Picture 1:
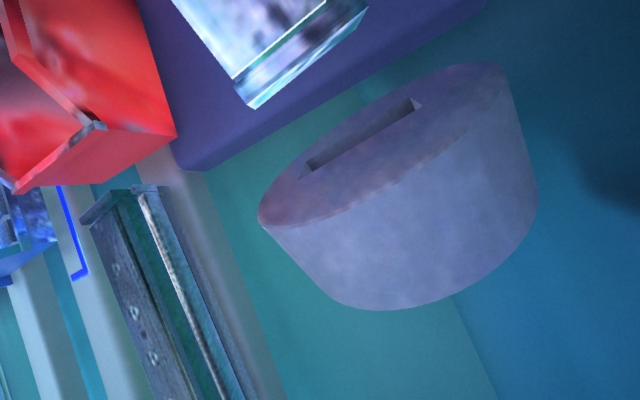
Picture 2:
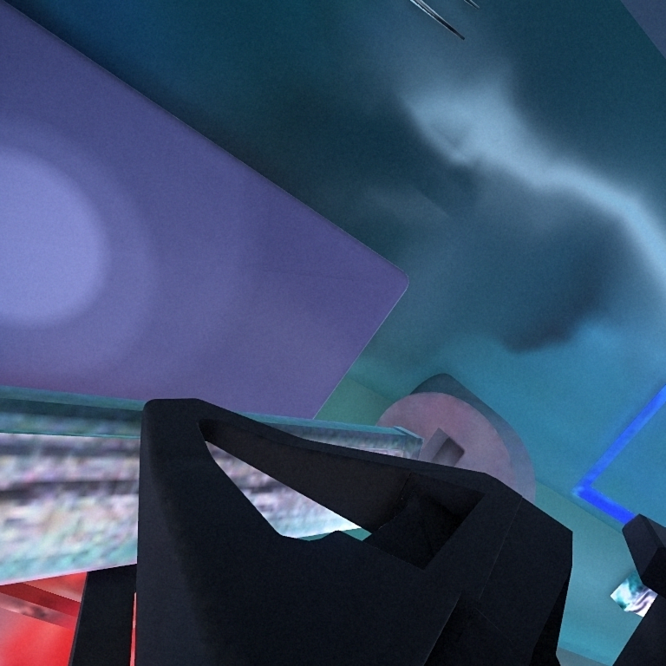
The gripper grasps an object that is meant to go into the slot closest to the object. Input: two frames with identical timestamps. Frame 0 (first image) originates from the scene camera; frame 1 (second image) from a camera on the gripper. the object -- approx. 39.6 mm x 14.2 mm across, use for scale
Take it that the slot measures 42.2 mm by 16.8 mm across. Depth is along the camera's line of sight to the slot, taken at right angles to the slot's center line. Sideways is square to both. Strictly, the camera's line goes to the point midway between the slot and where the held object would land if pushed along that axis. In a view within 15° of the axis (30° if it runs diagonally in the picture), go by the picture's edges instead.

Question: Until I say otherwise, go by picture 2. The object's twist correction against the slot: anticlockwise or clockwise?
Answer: The twist correction is clockwise.
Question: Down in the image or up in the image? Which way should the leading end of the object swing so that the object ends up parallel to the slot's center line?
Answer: up
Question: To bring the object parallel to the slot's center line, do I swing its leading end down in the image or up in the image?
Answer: up
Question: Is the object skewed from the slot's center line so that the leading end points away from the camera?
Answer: no
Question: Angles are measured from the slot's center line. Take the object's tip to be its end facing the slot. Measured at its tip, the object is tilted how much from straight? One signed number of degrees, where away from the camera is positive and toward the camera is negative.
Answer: -5.7°
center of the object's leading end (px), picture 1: [305, 63]
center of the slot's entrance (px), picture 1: [352, 139]
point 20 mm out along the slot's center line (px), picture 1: [318, 82]
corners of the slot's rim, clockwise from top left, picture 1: [305, 161], [409, 96], [423, 105], [297, 180]
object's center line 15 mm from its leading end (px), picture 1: [270, 11]
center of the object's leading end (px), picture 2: [400, 475]
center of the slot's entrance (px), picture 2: [428, 471]
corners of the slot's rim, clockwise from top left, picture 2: [438, 427], [465, 450], [417, 517], [394, 490]
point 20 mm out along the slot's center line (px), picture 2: [407, 473]
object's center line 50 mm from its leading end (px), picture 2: [311, 478]
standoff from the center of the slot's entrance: 26.1 mm
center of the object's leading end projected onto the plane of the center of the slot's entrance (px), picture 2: [428, 473]
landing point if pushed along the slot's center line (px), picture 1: [352, 140]
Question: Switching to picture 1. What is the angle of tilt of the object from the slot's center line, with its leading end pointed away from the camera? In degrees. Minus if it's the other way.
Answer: -5.7
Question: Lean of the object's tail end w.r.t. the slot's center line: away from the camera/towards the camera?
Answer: away
